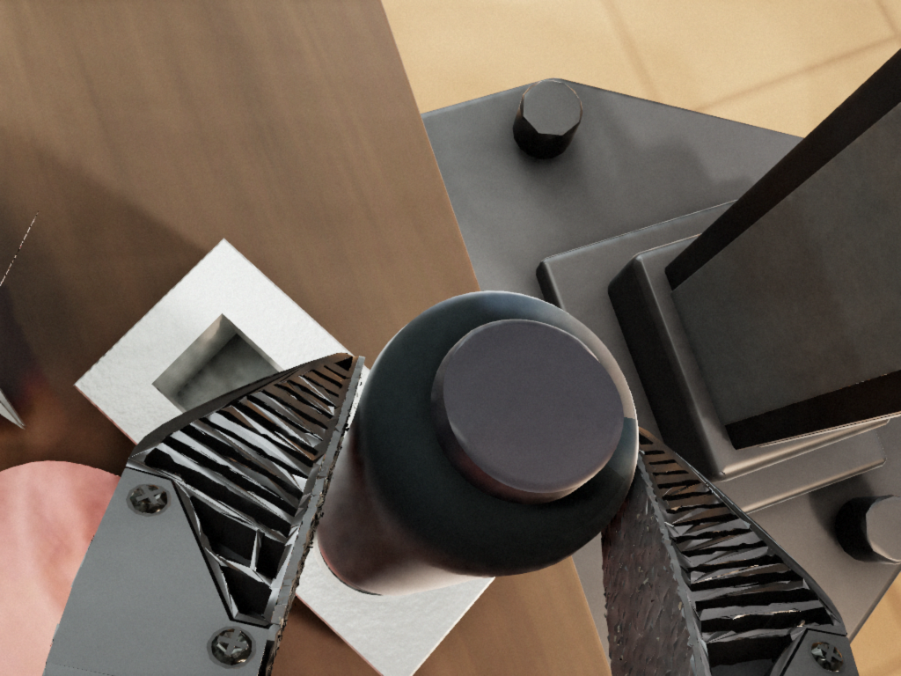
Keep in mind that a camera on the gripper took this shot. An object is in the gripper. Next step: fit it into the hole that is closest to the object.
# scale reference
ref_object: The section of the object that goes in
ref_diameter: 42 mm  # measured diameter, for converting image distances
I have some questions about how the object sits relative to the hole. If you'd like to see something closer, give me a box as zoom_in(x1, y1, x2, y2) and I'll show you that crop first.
zoom_in(170, 296, 550, 676)
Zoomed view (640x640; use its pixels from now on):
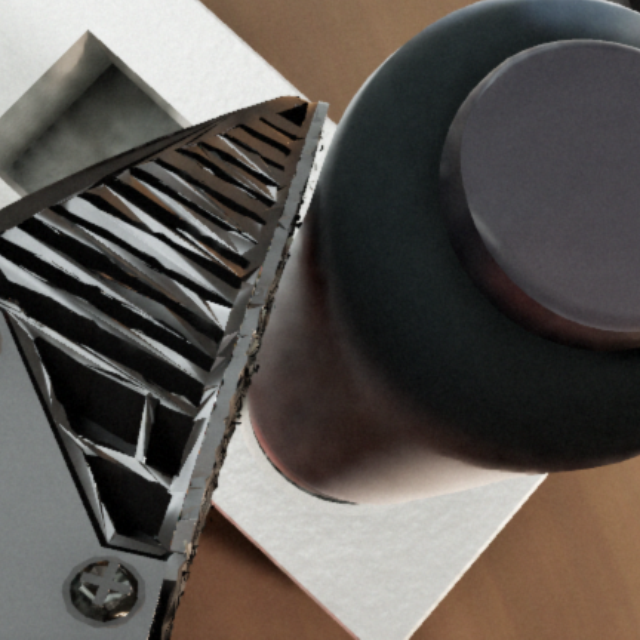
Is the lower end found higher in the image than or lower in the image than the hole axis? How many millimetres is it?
Higher, 0.2 mm
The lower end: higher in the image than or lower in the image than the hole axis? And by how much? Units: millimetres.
Higher, 0.2 mm
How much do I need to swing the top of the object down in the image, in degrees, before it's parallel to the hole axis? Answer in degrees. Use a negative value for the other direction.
8
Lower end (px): (355, 389)
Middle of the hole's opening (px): (356, 390)
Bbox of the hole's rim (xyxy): [235, 269, 476, 515]
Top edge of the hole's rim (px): (358, 269)
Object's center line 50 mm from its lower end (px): (419, 336)
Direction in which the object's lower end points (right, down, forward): [-0.25, 0.34, 0.91]
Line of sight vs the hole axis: 0 degrees
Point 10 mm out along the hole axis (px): (356, 390)
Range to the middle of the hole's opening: 28.3 cm
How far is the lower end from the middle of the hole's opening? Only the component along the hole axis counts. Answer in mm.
Hard to tell when looking along the axis: roughly 3 to 32 mm. A look from the side would help.
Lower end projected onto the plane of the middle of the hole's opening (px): (355, 389)
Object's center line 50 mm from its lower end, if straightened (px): (354, 386)
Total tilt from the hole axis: 13 degrees
